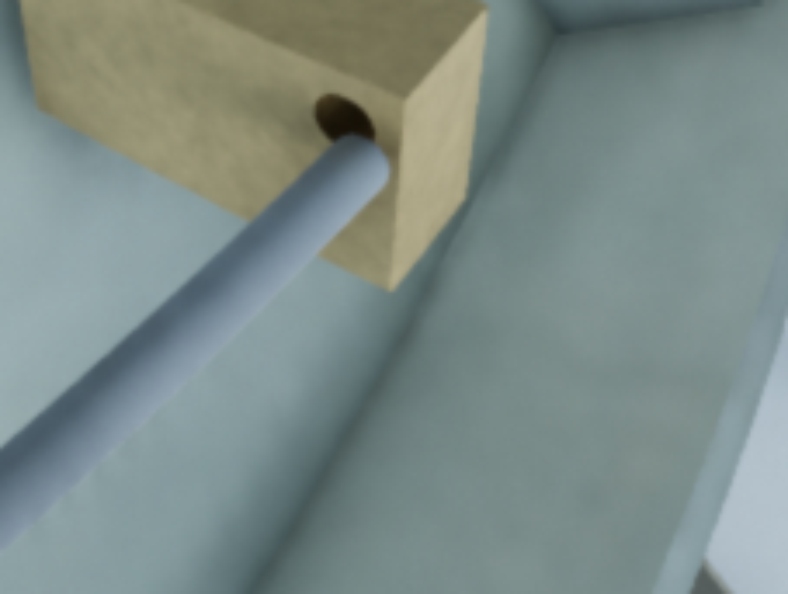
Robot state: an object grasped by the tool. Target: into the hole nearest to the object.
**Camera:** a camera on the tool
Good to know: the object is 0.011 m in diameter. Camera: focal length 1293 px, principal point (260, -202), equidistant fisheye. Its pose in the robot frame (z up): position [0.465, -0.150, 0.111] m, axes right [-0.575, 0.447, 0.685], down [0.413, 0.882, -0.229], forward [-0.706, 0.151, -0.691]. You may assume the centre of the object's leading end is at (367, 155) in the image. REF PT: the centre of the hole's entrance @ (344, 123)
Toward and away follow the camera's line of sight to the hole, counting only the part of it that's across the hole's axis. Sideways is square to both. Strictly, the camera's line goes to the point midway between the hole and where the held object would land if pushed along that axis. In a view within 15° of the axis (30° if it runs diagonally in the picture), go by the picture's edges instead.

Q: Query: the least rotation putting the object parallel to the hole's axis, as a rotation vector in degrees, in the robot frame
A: [0, -5, 0]
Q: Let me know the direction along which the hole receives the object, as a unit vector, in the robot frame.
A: [-1.00, 0.00, 0.00]
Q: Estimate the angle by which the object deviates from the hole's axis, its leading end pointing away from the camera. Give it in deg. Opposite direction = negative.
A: -4
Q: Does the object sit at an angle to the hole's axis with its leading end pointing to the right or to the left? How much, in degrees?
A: Right, 3°
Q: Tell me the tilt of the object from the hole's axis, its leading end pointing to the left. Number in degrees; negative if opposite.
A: -3
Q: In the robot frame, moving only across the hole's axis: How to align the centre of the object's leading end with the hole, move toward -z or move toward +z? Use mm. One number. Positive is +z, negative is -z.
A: -3.3
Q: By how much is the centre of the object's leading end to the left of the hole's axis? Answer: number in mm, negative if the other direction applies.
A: -6.6
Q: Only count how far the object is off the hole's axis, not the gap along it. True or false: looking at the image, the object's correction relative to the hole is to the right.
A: False
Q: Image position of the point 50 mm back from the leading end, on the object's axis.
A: (170, 346)
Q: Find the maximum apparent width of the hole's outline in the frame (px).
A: 73 px
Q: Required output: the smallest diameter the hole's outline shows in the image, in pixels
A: 45 px
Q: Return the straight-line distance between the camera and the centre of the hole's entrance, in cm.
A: 22.3 cm
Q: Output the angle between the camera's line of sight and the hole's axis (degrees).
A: 52°
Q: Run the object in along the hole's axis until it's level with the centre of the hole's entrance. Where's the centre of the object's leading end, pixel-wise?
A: (372, 149)
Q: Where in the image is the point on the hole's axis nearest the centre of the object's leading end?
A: (339, 129)
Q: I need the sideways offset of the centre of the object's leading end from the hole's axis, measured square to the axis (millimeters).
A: 6.6 mm
